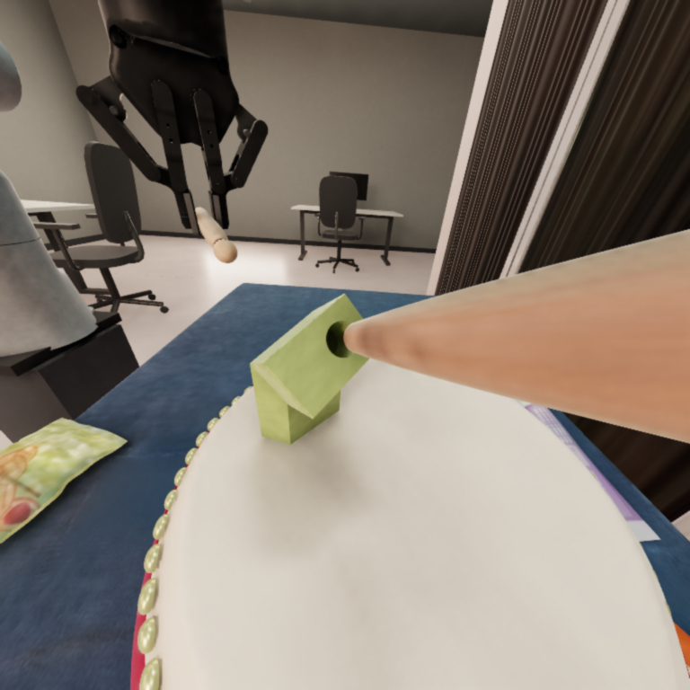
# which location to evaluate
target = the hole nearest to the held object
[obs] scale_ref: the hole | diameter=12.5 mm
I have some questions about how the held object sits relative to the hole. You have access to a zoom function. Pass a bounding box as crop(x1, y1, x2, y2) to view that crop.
crop(280, 260, 440, 420)
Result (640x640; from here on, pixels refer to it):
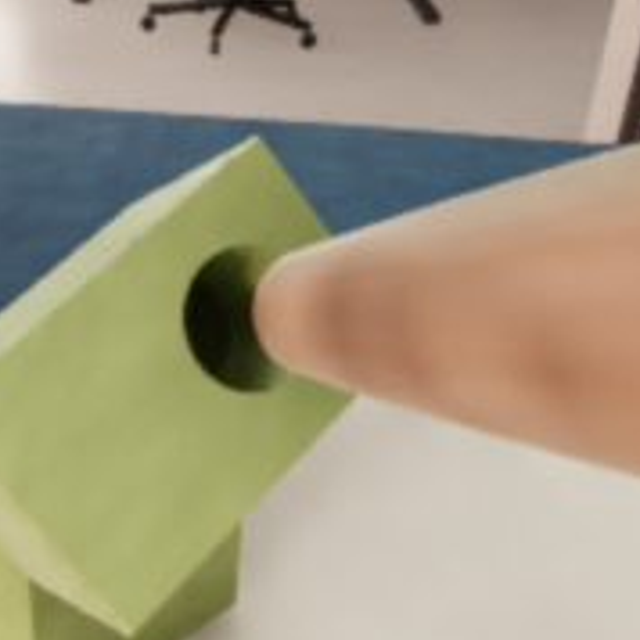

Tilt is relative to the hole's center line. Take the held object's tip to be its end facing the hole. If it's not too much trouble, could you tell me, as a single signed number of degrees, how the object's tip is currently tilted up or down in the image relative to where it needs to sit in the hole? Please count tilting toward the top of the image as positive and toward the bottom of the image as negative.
+4.2°

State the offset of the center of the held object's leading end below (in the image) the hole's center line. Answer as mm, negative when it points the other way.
0

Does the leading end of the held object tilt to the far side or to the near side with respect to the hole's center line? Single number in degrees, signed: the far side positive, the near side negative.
6.6

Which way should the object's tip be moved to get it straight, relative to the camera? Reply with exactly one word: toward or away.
toward

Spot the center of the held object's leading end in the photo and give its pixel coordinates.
[302, 311]

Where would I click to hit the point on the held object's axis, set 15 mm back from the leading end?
[398, 311]

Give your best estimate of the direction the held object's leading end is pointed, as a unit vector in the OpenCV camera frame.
[-0.36, -0.03, 0.93]

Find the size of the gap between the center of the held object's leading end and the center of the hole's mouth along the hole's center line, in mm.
9

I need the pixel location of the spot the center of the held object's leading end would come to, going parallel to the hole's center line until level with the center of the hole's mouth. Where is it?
[251, 321]
